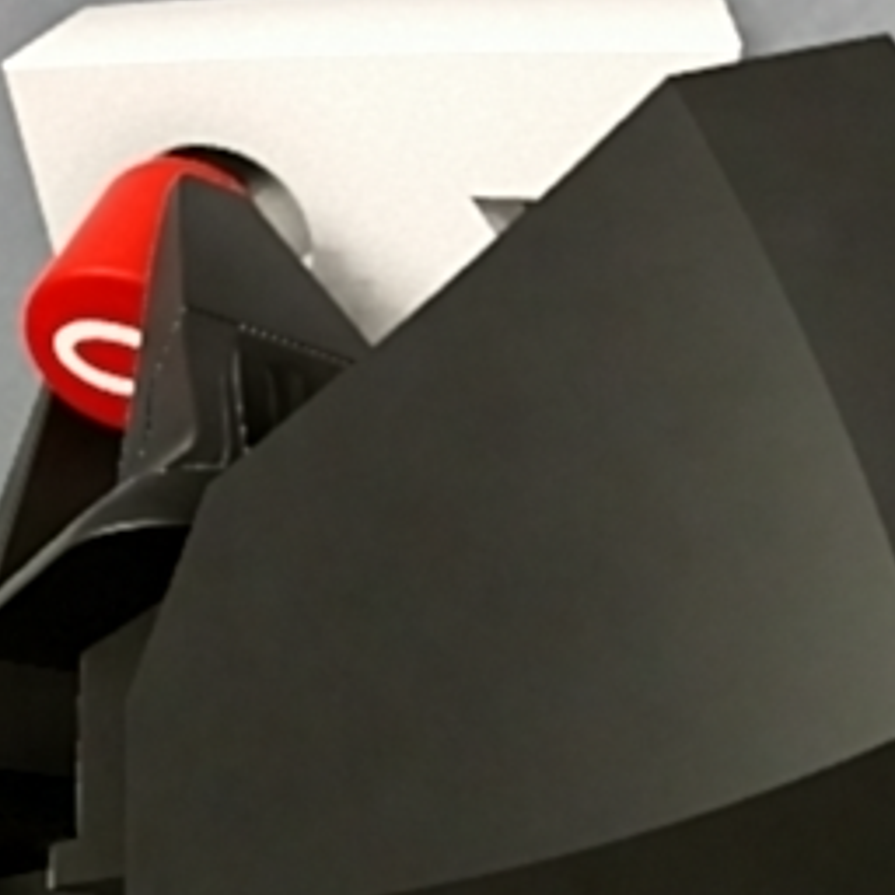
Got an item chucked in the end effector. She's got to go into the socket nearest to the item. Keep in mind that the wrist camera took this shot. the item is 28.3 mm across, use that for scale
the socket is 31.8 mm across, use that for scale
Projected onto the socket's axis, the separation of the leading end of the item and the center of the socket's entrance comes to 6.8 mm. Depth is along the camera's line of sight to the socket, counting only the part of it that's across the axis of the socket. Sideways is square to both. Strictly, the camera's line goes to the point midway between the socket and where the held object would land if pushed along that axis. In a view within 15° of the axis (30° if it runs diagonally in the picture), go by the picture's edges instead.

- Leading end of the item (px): (185, 236)
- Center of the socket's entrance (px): (215, 235)
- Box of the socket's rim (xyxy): [123, 143, 312, 319]
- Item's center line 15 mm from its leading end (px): (152, 297)
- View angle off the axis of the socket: 37°
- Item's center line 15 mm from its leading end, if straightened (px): (145, 290)
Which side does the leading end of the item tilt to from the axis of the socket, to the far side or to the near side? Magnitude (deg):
1° to the near side
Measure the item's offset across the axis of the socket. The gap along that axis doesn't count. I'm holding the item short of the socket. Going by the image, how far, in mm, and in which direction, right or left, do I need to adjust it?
4 mm, right
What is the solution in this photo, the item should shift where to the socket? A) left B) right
B
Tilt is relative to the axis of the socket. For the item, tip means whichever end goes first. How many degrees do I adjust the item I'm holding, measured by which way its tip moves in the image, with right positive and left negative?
5°
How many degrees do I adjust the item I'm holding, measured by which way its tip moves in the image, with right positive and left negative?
5°
